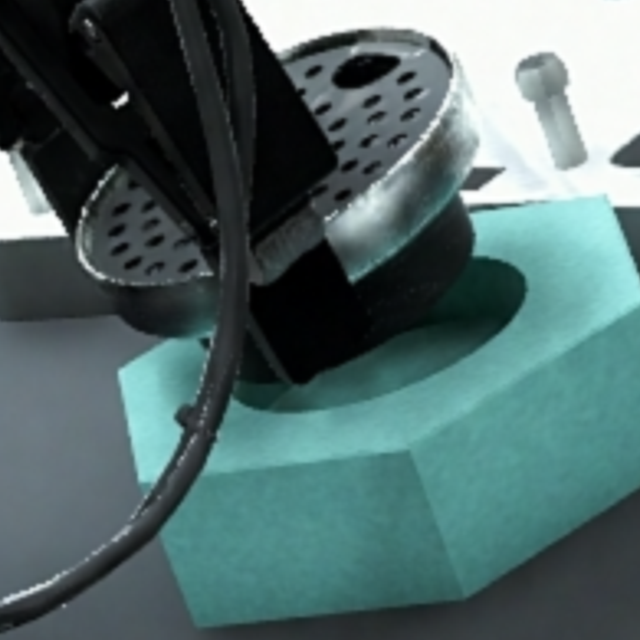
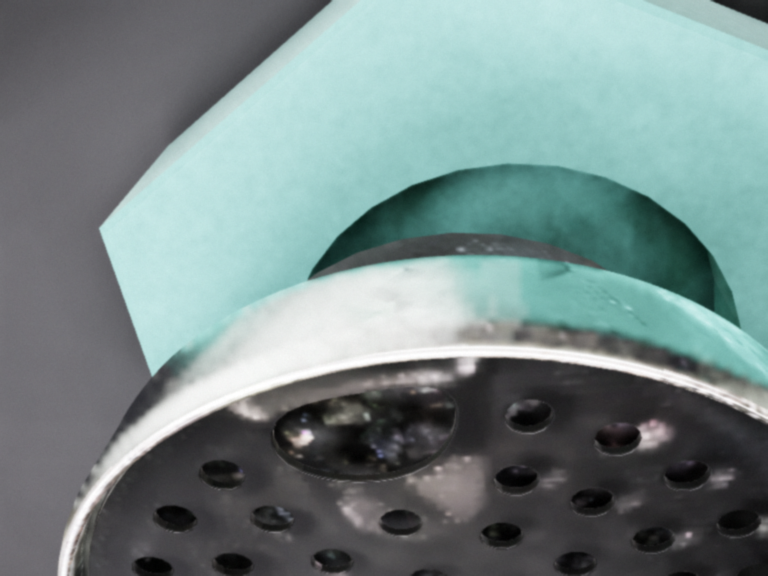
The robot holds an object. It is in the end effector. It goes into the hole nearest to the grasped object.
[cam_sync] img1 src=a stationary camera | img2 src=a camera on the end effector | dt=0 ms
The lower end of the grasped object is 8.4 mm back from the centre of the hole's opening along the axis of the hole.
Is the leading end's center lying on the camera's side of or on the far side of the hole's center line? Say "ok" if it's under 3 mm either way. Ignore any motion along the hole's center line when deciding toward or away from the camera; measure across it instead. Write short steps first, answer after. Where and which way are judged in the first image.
The first image: leading end at [343, 293], hole at [375, 333]
The second image: leading end at [460, 409], hole at [510, 372]
Let g be the gap along the axis, d the offset away from the first image's camera, and s the offset to the right in the first image
s ≈ -3.3 mm
In the first image it looks 10.3 mm out along the axis: 0.93 g + 0.37 d = 10.3
In the second image it looks -7.5 mm across the axis (right is positive): -0.9 d + 0.45 s = -7.5
Solving: g = 8.4 mm, d = 6.7 mm
Final answer: far side
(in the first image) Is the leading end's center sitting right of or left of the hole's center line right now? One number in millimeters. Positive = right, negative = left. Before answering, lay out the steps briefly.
Leading end at [343, 293], hole at [375, 333]
Gap along the axis ≈ 8.4 mm
Pushed straight in, it lands at [356, 328]
Its miss has a component of 15.9 px left
Scale that way ≈ 4.79 px/mm
Offset = 15.9 / 4.79 = 3.3 mm
Final answer: -3.3
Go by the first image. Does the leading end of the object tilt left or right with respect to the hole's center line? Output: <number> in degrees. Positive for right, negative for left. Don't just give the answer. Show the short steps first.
Leading end at [343, 293]
10 mm back along its center line: [322, 255]
If it were straight, that would be at [328, 251]
The difference has a component of 7.0 px left
At about 4.8 px/mm, that's 7.0 / 4.8 = 1.5 mm
Its back end leans asin(1.5 / 10) = 9° that way, so its leading end points right
Final answer: 9
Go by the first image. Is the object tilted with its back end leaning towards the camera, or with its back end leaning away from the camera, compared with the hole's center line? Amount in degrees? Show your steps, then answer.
If it were straight, the object would be seen about 69° from end-on
It's seen about 65° from end-on
Its back end leans 69 - 65 = 4° towards the camera, so its leading end points away from the camera
Final answer: 4° towards
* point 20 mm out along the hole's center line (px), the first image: [344, 250]
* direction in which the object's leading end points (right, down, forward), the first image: [0.49, 0.77, 0.41]
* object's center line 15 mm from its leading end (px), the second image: [462, 491]
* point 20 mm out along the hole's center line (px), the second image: [518, 457]
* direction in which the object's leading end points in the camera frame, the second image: [0.05, -0.61, 0.79]
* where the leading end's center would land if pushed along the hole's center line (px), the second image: [459, 376]
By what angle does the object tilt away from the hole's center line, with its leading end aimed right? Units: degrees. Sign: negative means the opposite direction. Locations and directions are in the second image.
0
